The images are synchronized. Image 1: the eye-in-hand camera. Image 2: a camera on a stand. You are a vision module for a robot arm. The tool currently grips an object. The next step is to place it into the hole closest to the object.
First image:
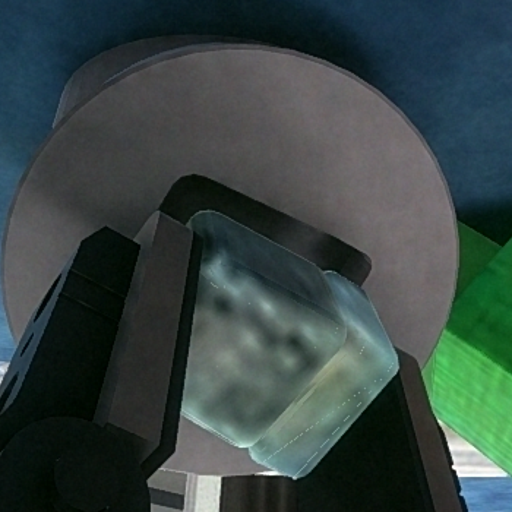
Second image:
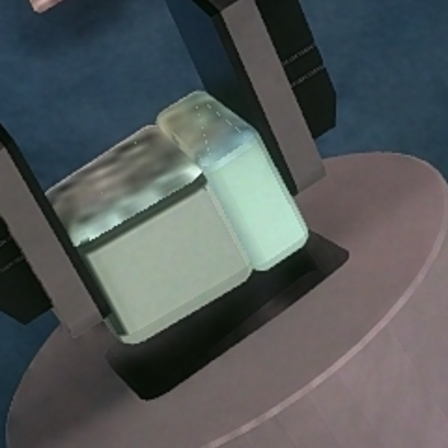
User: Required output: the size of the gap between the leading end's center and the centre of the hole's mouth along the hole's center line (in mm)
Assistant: 6.8
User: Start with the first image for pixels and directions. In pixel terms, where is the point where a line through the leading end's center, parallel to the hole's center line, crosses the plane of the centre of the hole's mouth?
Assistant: (241, 285)
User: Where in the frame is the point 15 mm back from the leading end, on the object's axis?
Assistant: (257, 353)
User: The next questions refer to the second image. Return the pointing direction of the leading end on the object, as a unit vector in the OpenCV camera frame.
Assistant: [0.44, 0.78, 0.45]
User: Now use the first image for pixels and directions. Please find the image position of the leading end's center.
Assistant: (245, 301)
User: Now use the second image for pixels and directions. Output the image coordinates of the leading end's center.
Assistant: (198, 271)
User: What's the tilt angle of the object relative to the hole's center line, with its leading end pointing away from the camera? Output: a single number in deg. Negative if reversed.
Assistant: 5
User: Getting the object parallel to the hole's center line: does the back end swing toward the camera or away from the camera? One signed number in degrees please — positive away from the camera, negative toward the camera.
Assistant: 5
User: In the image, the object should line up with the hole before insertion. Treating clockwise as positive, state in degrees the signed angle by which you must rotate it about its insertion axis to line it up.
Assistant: -4°
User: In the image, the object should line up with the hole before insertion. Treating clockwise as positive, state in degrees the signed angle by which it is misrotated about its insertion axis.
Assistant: +4°
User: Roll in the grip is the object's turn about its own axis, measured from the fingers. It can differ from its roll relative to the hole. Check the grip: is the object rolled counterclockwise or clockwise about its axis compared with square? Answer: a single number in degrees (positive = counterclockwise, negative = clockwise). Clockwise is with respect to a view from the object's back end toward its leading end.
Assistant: -1
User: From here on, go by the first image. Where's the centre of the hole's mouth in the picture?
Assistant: (239, 285)
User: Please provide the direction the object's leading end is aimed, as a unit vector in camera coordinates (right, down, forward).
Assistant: [-0.12, -0.41, 0.90]
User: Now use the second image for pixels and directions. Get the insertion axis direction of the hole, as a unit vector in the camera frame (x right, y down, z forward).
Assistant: [0.51, 0.77, 0.38]
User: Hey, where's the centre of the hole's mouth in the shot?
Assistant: (219, 306)
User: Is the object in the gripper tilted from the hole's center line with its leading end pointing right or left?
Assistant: Left
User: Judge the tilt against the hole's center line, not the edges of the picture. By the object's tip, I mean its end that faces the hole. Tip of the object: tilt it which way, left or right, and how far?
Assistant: 4° to the right
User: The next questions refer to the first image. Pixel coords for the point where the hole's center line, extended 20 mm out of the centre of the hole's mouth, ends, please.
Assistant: (254, 337)
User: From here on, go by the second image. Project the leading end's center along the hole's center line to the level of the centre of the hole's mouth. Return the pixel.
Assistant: (220, 306)
